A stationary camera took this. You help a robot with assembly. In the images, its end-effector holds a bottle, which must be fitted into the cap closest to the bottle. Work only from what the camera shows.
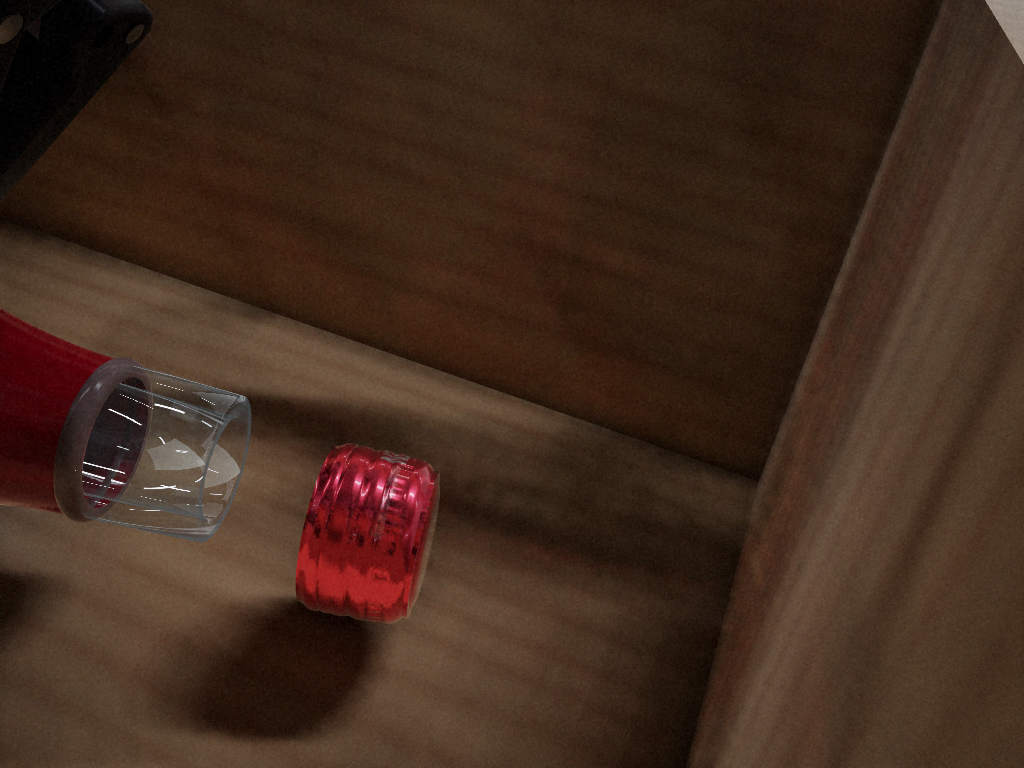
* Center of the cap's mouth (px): (320, 522)
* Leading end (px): (223, 468)
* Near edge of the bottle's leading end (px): (201, 462)
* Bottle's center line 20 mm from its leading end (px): (104, 438)
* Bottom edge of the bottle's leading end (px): (201, 542)
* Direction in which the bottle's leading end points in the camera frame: [0.97, 0.24, 0.00]
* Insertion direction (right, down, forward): [0.98, 0.20, -0.01]
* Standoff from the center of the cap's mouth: 16 mm
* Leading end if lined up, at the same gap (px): (228, 503)
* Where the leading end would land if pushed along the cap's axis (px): (320, 488)
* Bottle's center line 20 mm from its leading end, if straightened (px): (103, 443)
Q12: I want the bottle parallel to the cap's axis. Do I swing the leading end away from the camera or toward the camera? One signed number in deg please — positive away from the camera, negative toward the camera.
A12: -1
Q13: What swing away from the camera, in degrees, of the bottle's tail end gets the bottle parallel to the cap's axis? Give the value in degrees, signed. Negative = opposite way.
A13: 1
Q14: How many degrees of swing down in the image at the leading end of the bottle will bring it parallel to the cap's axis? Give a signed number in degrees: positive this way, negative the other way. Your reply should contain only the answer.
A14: -2
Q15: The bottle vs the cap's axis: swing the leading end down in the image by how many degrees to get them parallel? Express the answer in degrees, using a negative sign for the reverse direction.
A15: -2
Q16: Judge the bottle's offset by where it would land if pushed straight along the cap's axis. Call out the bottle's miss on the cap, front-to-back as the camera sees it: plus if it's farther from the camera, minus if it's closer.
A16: -7 mm
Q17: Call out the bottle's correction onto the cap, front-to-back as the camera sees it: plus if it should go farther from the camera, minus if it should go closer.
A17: +7 mm
